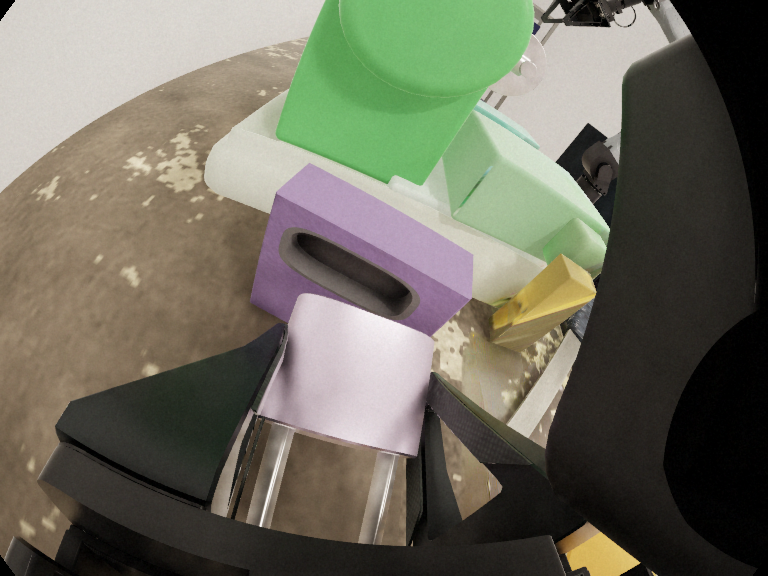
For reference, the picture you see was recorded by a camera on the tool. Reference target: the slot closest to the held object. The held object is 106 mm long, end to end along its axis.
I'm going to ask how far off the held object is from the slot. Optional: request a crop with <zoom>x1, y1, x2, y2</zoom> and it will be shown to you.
<zoom>190, 150, 600, 560</zoom>
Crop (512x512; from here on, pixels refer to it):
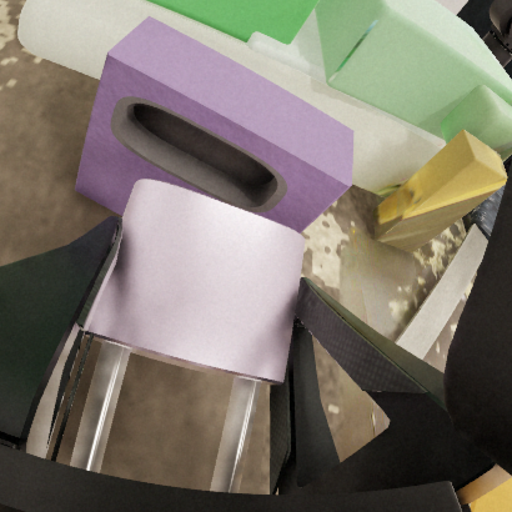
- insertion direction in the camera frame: [0.23, -0.66, 0.71]
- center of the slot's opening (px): [196, 158]
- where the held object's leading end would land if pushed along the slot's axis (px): [236, 171]
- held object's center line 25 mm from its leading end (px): [201, 294]
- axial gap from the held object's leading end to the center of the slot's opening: 19.0 mm
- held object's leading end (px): [220, 214]
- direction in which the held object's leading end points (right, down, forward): [0.19, -0.82, 0.53]
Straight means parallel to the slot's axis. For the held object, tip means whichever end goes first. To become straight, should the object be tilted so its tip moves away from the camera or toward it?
It should be tilted so its tip moves away from the camera.
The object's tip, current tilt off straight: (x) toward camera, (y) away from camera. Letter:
x
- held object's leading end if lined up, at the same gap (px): [176, 198]
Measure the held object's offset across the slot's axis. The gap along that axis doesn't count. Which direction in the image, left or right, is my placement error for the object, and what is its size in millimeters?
Right, 13.9 mm
